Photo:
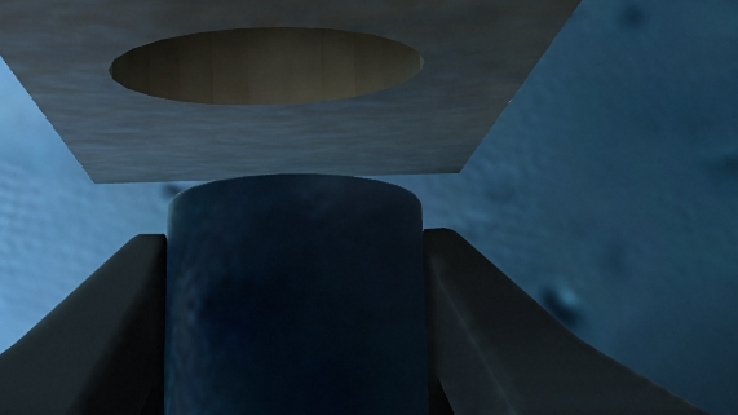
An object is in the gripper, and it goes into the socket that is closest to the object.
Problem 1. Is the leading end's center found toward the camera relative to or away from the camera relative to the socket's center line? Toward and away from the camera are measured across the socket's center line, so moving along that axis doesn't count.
Away
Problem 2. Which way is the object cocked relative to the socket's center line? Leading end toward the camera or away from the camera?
Away
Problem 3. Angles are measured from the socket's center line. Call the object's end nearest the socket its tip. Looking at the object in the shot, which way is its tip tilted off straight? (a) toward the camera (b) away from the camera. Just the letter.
b
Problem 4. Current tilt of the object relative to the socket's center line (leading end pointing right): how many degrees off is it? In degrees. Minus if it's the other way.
+1
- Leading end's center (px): (294, 202)
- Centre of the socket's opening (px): (267, 70)
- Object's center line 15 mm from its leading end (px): (295, 363)
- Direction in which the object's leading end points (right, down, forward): [-0.01, -0.94, 0.33]
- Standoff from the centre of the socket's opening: 11.0 mm
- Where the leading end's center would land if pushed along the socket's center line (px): (291, 89)
